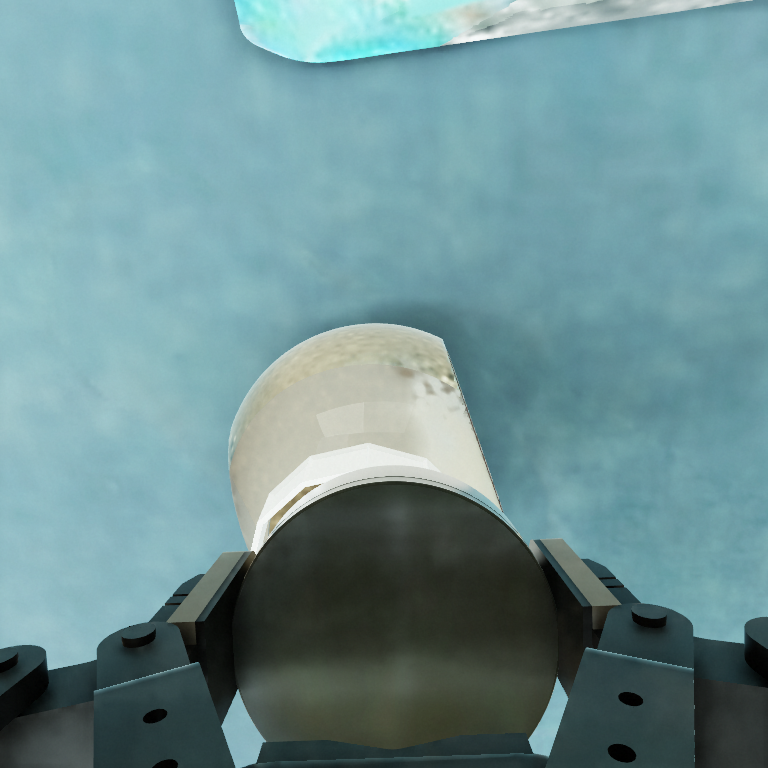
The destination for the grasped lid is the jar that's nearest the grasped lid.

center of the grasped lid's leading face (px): (394, 608)
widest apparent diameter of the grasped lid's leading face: 289 px
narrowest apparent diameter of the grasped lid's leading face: 281 px
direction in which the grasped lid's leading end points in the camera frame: [0.02, -0.04, 1.00]
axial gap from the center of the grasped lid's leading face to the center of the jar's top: 10.7 mm
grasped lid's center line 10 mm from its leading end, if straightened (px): (394, 641)
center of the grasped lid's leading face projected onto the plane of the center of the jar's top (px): (394, 577)
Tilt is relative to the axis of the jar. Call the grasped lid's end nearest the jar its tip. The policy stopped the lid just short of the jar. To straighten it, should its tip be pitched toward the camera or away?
Its tip should be pitched toward the camera.
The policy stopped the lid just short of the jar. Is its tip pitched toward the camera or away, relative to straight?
Its tip is pitched away from the camera.
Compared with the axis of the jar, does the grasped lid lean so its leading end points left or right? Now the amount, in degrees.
0°
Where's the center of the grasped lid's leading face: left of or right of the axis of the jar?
right
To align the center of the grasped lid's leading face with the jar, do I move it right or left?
left
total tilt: 16°
